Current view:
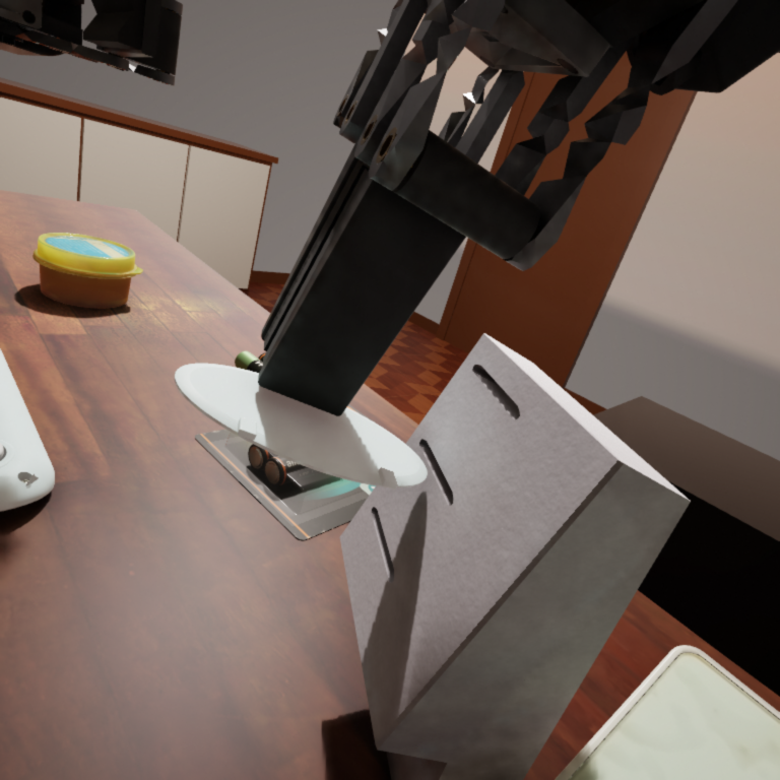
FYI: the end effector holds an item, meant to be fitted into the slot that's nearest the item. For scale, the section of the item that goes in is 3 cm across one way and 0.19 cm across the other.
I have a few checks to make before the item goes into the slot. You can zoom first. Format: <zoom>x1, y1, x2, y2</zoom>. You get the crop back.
<zoom>120, 250, 510, 640</zoom>
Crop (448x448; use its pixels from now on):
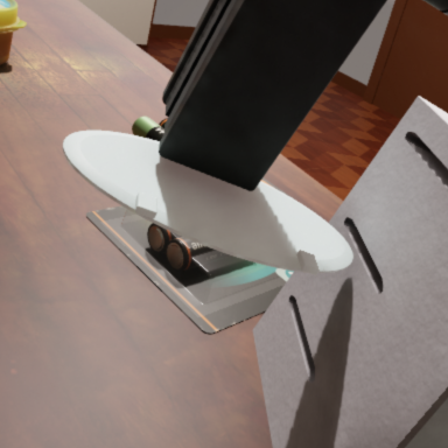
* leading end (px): [350, 250]
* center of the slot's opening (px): [362, 251]
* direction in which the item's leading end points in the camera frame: [0.85, 0.37, 0.38]
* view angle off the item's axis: 61°
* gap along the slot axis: 1.8 mm
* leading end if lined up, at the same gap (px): [356, 248]
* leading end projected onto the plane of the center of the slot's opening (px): [356, 252]
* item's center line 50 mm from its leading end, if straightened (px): [160, 163]
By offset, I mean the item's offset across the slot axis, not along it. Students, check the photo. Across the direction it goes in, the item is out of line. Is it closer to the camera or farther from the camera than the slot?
Farther
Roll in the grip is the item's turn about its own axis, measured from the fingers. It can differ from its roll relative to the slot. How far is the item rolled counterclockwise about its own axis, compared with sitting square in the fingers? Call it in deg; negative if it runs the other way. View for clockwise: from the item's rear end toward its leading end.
6
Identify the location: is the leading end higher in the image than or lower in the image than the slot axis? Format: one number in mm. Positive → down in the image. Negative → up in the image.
0.9
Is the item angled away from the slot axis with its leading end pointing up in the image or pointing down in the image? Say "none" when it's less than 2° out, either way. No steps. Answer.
up
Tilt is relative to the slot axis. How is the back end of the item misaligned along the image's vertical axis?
Tilted down
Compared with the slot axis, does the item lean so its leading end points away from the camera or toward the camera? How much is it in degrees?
toward, 1°
